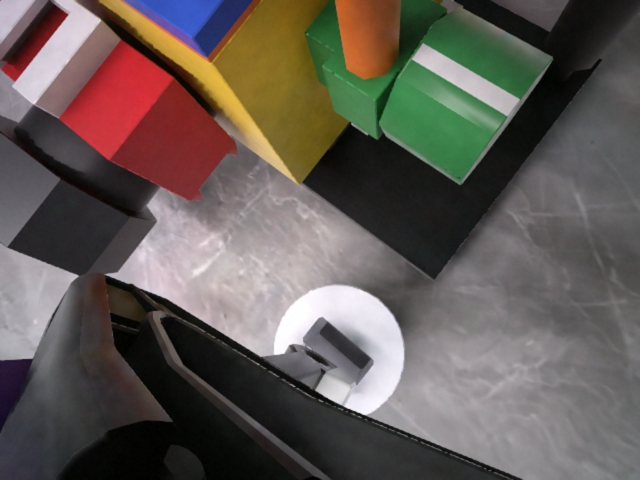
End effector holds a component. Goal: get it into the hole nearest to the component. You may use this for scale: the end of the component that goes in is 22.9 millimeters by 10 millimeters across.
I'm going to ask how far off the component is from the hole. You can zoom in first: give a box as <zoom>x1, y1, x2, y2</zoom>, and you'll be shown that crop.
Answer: <zoom>240, 290, 430, 480</zoom>
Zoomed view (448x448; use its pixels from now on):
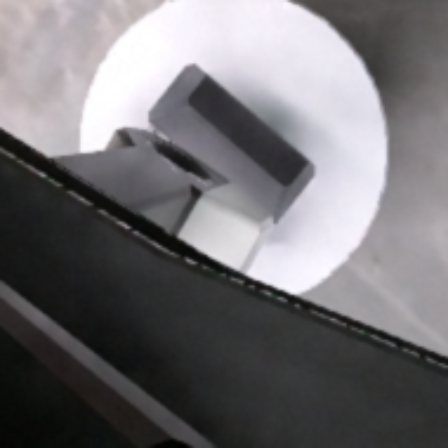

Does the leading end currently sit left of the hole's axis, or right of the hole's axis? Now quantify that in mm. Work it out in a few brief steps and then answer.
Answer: Leading end at [191, 198], hole at [230, 143]
Gap along the axis ≈ 4.2 mm
Pushed straight in, it lands at [196, 193]
Its miss has a component of 34.1 px left
Scale that way ≈ 7.01 px/mm
Offset = 34.1 / 7.01 = 4.9 mm
=> 4.9 mm left

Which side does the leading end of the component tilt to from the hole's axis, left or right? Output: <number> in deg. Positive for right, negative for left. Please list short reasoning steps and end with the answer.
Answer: Leading end at [191, 198]
10 mm back along its center line: [173, 205]
If it were straight, that would be at [179, 210]
The difference has a component of 6.2 px left
At about 7.76 px/mm, that's 6.2 / 7.76 = 0.8 mm
Its tail end leans asin(0.8 / 10) = 5° that way, so its leading end points right
=> 5

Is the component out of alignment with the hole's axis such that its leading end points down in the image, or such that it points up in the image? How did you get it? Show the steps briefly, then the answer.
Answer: Leading end at [191, 198]
10 mm back along its center line: [173, 205]
If it were straight, that would be at [179, 210]
The difference has a component of 5.5 px up in the image
At about 8.2 px/mm, that's 5.5 / 8.2 = 0.7 mm
Its tail end leans asin(0.7 / 10) = 4° that way, so its leading end points down in the image
=> Down

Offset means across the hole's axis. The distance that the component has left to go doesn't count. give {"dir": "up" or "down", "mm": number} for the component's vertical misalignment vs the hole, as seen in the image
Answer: {"dir": "down", "mm": 7.0}

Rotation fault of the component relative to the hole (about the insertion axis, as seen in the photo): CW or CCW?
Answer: CCW
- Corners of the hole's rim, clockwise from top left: [190, 59], [319, 169], [271, 230], [144, 117]
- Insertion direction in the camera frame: [0.16, 0.16, 0.97]
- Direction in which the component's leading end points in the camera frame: [0.24, 0.22, 0.95]
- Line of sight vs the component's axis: 14°
